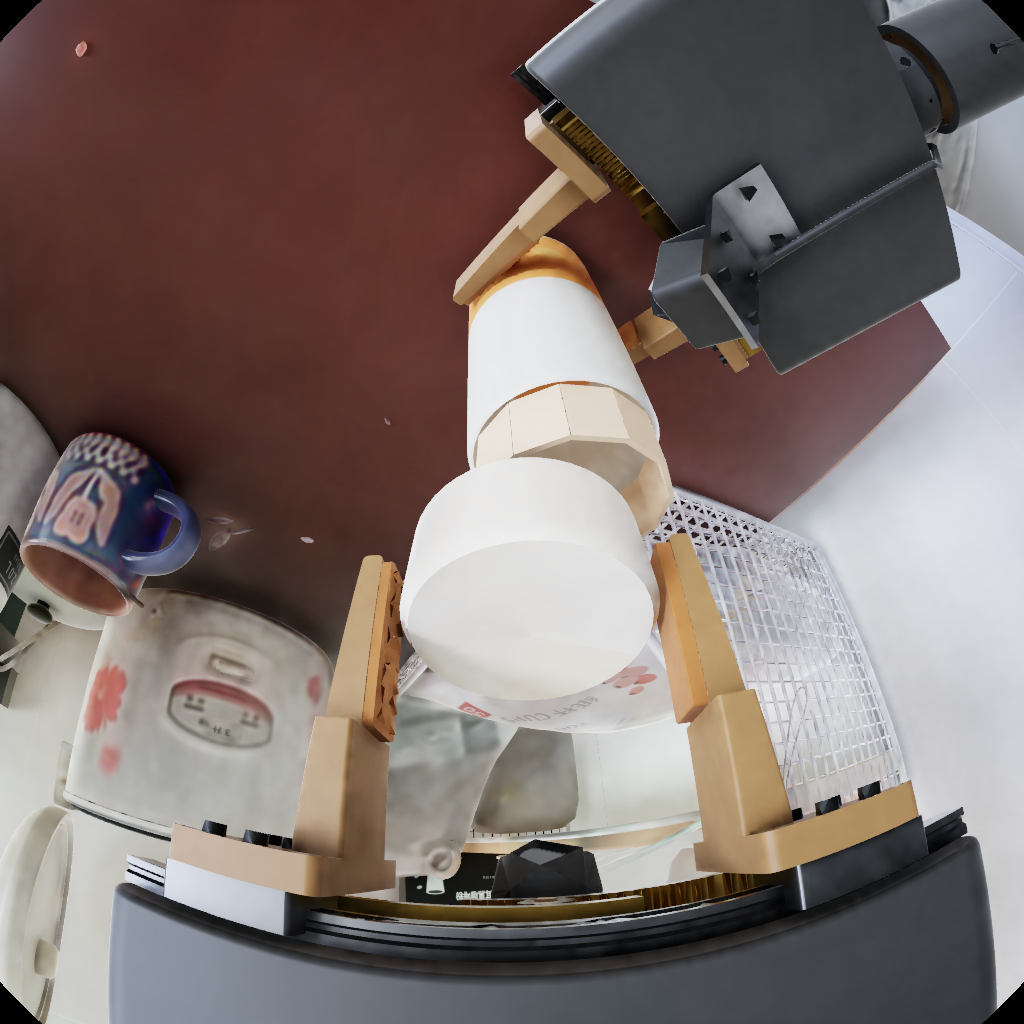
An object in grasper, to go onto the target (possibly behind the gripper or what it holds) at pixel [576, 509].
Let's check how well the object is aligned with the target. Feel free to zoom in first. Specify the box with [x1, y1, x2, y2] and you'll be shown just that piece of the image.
[230, 230, 770, 770]
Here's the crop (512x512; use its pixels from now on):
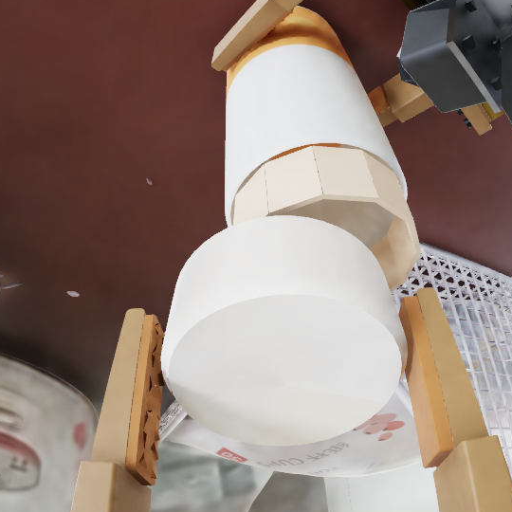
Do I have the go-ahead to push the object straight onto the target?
No. Swing the object's back end 15° away from the viewer, pivoting on its leading end. Move the object 13 mm to the right and 2 mm toward the viewer. Then guide it straight on.
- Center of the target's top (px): (328, 265)
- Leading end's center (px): (281, 309)
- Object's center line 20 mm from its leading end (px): (285, 372)
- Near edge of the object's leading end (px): (264, 216)
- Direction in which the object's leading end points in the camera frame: [-0.01, -0.59, 0.81]
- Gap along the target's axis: 10 mm
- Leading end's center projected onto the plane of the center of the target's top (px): (278, 277)
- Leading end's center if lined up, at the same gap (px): (334, 297)
